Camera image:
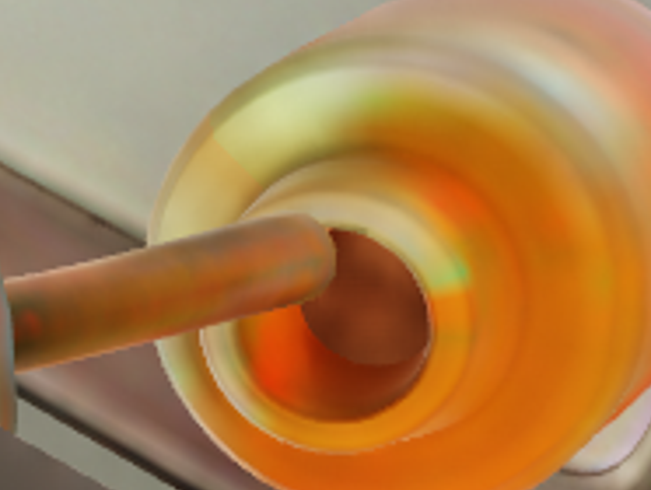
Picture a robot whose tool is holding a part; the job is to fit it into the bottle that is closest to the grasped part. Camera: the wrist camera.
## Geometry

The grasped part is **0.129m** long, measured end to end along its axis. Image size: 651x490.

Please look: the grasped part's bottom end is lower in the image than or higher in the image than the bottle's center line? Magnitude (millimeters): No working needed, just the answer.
Higher, 5.5 mm
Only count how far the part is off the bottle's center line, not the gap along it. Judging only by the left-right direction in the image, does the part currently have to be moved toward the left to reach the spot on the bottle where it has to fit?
No
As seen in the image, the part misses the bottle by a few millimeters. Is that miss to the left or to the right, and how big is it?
To the left, 1.8 mm
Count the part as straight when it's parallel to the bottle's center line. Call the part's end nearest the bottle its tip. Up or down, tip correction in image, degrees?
Up 5°
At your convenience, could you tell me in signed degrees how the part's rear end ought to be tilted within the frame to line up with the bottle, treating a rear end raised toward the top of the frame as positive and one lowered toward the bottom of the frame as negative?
-5°
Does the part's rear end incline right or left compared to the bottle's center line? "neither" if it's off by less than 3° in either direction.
Left
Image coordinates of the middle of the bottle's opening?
[330, 323]
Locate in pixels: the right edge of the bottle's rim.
[429, 330]
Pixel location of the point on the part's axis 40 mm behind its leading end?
[70, 291]
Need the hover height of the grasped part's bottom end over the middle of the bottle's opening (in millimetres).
3.6 mm
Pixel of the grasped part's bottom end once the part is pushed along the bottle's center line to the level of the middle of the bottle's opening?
[307, 249]
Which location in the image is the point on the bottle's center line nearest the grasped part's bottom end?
[319, 331]
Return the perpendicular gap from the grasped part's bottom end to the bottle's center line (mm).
5.8 mm
